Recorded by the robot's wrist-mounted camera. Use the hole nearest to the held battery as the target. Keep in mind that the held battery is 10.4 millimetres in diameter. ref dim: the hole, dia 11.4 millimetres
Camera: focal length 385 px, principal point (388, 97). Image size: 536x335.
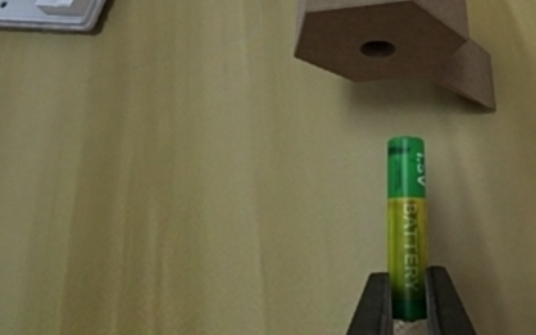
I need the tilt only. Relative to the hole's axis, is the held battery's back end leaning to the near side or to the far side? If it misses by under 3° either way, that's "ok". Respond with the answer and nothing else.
ok

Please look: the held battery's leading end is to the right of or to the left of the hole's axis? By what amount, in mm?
Right, 7.9 mm

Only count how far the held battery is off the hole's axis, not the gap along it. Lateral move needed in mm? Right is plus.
-7.9 mm

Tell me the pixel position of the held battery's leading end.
(405, 140)

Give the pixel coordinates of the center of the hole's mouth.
(377, 49)

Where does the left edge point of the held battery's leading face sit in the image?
(387, 140)

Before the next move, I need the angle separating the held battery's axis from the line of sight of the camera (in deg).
76°

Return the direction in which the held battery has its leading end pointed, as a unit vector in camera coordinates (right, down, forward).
[0.00, -0.94, 0.34]

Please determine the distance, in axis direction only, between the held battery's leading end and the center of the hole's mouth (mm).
29.8 mm

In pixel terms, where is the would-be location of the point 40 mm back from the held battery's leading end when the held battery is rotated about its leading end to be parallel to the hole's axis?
(409, 301)

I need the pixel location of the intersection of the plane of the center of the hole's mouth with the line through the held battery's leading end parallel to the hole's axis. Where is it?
(403, 45)
